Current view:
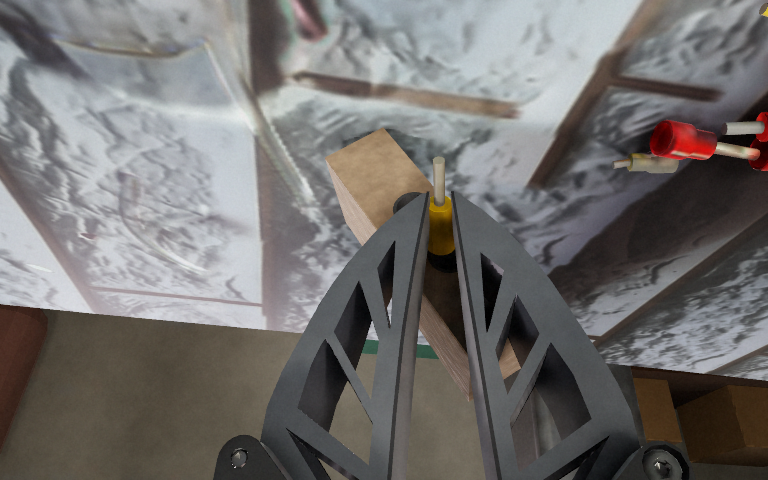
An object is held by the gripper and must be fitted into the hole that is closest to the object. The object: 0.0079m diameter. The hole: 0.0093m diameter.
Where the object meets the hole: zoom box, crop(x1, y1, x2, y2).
crop(380, 160, 540, 320)
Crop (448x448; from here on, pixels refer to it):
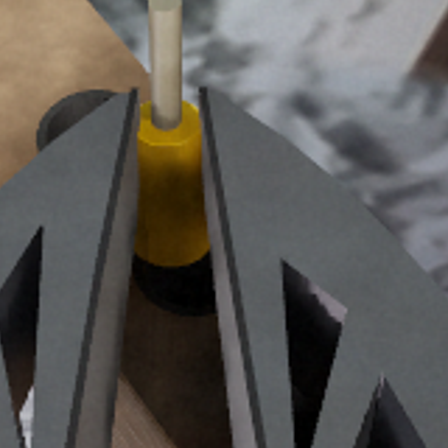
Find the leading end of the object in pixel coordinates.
(171,235)
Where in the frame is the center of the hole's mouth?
(193,262)
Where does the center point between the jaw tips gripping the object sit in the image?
(169,170)
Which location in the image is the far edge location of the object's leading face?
(170,202)
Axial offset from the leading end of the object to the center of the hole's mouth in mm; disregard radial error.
2.3 mm
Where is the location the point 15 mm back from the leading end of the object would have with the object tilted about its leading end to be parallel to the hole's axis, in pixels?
(165,138)
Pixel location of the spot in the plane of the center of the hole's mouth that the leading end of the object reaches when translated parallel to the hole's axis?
(172,248)
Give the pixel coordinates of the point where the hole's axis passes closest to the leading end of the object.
(193,248)
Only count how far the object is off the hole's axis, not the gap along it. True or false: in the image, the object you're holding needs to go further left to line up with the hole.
False
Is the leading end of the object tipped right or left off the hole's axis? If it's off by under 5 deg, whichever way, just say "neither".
neither
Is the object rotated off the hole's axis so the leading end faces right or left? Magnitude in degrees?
1 deg left
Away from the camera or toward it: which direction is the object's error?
Away from the camera.
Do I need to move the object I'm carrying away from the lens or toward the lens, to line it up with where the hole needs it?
I need to move it toward the lens.
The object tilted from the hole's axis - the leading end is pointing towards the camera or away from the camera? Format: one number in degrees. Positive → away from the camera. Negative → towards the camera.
-9
